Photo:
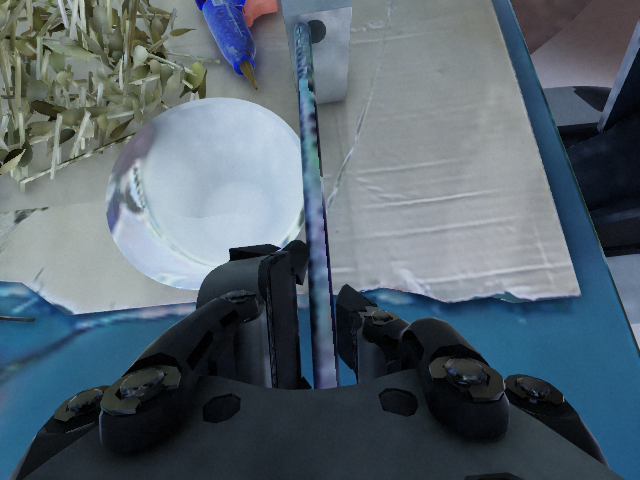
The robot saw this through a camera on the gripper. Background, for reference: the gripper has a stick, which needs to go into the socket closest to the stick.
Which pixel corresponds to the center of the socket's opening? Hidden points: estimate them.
(314, 32)
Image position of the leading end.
(302, 30)
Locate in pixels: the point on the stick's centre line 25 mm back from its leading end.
(304, 62)
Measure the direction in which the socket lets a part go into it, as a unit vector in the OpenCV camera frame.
[-0.14, -0.96, 0.24]
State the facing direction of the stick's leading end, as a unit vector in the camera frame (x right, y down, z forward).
[-0.07, -0.96, 0.28]
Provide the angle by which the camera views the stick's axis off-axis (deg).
35.7
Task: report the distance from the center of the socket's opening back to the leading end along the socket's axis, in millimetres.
1
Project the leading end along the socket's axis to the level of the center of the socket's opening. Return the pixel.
(302, 29)
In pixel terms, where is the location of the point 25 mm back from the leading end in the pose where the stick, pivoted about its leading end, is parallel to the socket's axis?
(307, 63)
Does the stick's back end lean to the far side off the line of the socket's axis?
no
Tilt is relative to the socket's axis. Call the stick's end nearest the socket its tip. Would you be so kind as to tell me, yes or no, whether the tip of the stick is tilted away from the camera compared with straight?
Yes
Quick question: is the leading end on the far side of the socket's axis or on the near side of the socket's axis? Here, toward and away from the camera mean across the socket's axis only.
near side
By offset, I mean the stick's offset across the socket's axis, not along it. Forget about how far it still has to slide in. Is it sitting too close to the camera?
Yes
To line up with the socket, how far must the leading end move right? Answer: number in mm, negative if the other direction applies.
7
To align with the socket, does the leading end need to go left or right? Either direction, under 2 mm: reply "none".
right
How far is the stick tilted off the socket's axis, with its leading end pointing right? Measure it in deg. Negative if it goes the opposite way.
3.5
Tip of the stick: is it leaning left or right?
Right.
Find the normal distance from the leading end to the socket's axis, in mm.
8
